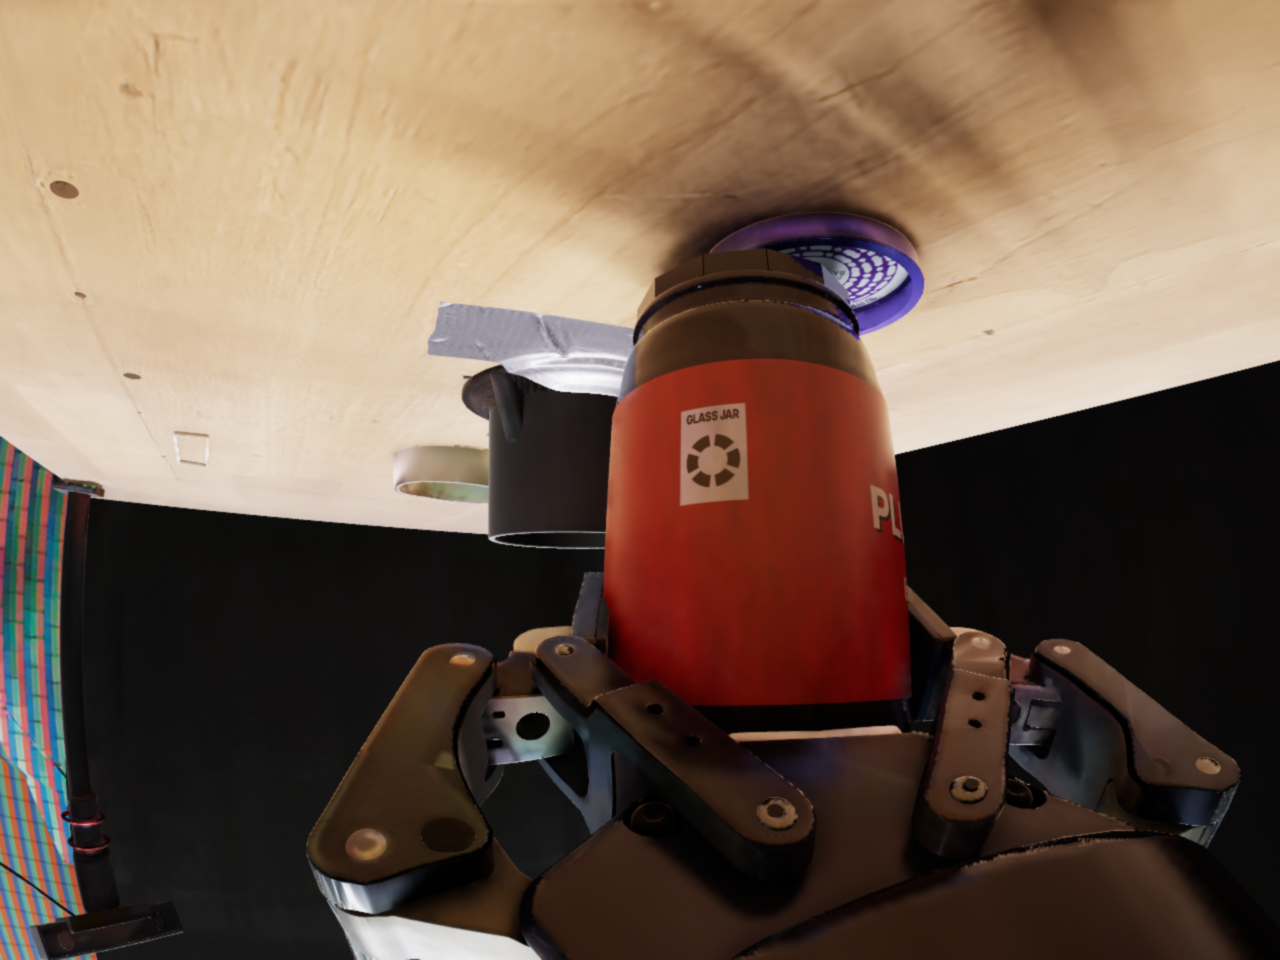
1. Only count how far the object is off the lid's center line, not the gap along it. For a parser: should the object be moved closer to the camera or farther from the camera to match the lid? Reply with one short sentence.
It should be moved farther from the camera.
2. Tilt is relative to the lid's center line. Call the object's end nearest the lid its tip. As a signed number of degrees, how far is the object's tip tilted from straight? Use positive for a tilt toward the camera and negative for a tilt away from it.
-8°
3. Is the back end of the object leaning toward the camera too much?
Yes
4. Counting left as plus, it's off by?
19.7 mm
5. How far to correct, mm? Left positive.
-19.7 mm
